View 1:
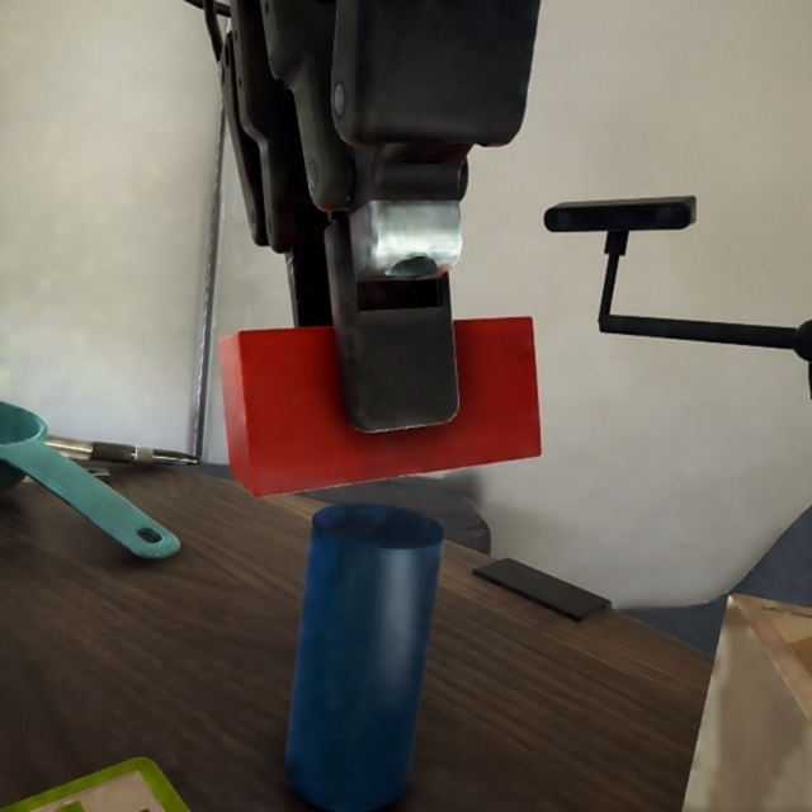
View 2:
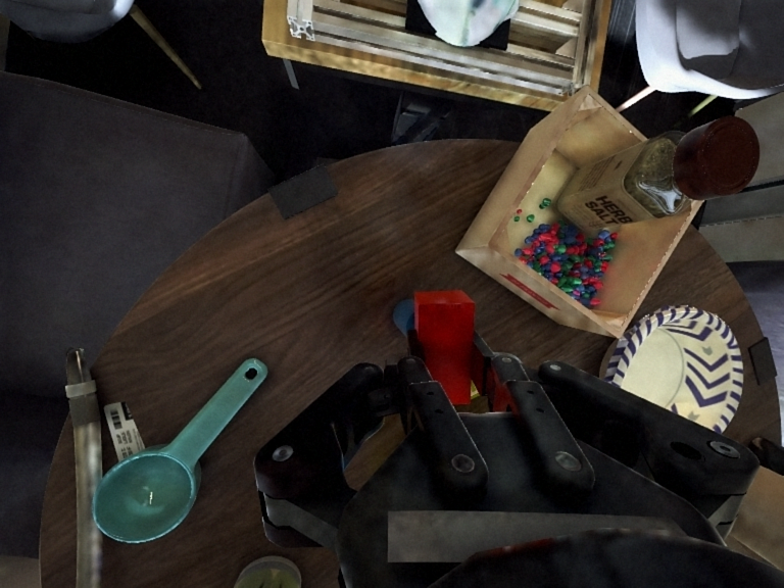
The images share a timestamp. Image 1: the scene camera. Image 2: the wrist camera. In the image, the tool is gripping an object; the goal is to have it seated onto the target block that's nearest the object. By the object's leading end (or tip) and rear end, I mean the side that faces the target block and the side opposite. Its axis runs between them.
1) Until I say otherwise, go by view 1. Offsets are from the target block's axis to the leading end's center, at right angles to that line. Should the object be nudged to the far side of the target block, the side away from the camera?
Yes
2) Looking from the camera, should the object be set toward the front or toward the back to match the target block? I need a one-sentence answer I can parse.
It should be set toward the back.
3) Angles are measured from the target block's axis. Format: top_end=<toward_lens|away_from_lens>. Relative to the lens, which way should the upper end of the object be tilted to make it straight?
top_end=toward_lens
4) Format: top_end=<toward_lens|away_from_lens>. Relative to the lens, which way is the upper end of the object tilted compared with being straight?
top_end=away_from_lens
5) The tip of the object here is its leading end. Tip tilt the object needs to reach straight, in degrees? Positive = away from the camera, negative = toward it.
+4.5°
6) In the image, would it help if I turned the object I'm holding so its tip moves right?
No
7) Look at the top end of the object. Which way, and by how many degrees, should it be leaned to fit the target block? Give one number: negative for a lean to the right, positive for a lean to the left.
-11.3°
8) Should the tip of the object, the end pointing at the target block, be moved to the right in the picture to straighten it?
No
